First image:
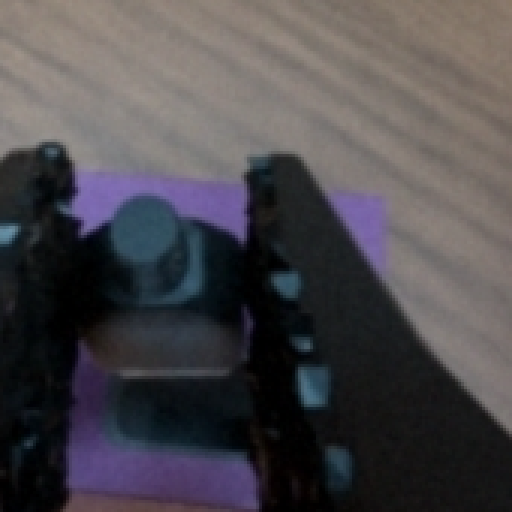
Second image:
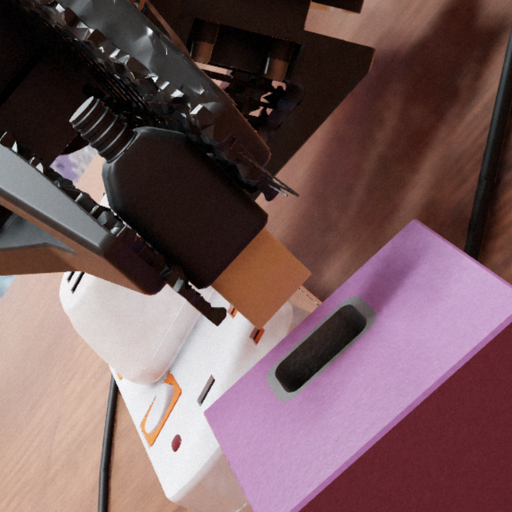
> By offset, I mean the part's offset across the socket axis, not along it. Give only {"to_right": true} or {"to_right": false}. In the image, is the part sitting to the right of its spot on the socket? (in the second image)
{"to_right": true}
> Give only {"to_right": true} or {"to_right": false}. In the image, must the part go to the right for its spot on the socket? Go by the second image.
{"to_right": false}
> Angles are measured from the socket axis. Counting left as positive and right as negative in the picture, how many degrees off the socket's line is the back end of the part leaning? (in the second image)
2°
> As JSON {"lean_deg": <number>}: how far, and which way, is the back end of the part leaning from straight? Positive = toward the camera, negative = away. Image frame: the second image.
{"lean_deg": -5}
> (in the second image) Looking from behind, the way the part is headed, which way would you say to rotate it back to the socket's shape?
Clockwise.
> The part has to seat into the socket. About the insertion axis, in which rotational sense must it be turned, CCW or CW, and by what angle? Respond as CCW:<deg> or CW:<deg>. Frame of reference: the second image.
CW:7
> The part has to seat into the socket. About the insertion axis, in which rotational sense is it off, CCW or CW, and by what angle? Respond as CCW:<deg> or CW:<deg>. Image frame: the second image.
CCW:7
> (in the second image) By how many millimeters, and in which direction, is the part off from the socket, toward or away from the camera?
1.4 mm toward the camera
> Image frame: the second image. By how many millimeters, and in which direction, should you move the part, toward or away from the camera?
1.4 mm away from the camera
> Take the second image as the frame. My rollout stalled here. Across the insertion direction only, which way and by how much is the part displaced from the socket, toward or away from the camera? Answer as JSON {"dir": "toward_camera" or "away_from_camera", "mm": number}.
{"dir": "toward_camera", "mm": 1.4}
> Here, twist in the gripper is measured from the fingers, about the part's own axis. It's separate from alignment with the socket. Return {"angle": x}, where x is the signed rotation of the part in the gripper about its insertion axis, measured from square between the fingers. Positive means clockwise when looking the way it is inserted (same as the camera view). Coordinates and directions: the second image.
{"angle": 2}
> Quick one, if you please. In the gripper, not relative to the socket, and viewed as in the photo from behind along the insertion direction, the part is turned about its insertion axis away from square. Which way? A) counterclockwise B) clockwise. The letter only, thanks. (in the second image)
B
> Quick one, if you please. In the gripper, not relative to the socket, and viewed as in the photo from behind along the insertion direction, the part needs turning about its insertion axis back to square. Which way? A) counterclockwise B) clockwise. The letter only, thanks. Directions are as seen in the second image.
A
